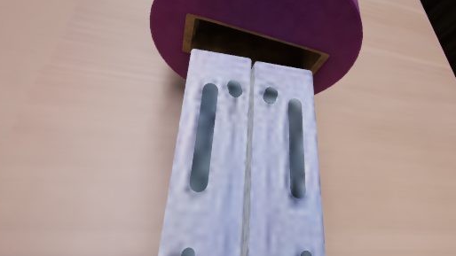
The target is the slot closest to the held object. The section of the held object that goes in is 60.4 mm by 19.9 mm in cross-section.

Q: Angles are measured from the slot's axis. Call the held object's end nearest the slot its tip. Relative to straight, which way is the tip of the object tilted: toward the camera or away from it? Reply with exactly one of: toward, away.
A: toward

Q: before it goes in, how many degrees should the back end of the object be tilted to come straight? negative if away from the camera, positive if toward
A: +5°

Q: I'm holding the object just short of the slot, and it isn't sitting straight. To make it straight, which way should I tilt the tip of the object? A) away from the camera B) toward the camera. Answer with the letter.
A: A

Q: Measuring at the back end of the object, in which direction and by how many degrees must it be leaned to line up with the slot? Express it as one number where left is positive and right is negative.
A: +3°

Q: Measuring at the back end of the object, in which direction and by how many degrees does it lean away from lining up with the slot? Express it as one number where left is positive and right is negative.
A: -3°

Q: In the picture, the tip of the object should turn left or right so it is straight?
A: right

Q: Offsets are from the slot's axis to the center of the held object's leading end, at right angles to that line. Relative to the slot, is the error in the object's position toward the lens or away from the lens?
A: Away from the lens

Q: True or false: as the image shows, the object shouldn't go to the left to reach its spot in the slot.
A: True
